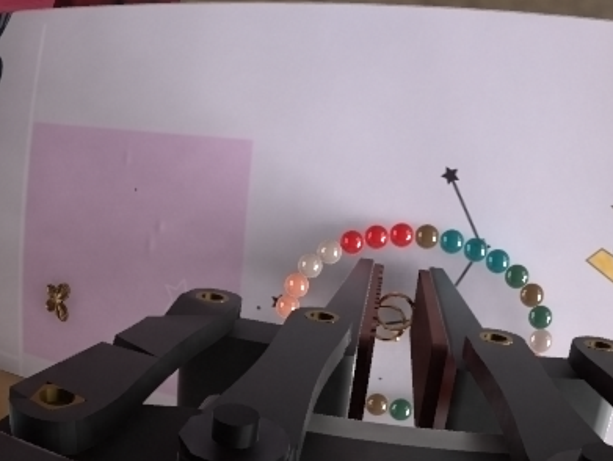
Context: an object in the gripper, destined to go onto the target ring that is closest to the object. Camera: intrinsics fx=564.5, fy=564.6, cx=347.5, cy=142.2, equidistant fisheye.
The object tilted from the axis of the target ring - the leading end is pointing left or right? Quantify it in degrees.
Hard to tell from this view: somewhere between 21° left and 17° right. I'd look again from closer, or from another side.
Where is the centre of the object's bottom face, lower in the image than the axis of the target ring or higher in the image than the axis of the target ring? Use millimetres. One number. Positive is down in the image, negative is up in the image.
-5.6
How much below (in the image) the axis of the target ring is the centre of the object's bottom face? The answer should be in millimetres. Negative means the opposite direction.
-5.6
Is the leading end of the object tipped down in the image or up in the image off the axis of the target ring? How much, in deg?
Can't tell exactly from this view: probably between 20° up and 17° down. A closer look or another angle would help.
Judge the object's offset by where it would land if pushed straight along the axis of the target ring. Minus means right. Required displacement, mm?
2.5 mm
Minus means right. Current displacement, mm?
-2.5 mm
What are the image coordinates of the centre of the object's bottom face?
[394, 311]
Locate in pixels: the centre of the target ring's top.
[387, 324]
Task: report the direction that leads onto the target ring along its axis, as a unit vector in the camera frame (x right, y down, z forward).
[0.15, 0.08, 0.99]
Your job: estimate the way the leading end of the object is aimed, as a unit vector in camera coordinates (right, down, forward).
[0.09, -0.03, 1.00]
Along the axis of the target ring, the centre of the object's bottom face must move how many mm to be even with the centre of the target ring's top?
Hard to tell from nearly end-on: about 0 to 16 mm. A look from the side would help.
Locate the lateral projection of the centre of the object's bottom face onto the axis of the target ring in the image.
[385, 328]
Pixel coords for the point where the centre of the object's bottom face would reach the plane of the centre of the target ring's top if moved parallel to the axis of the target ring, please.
[395, 307]
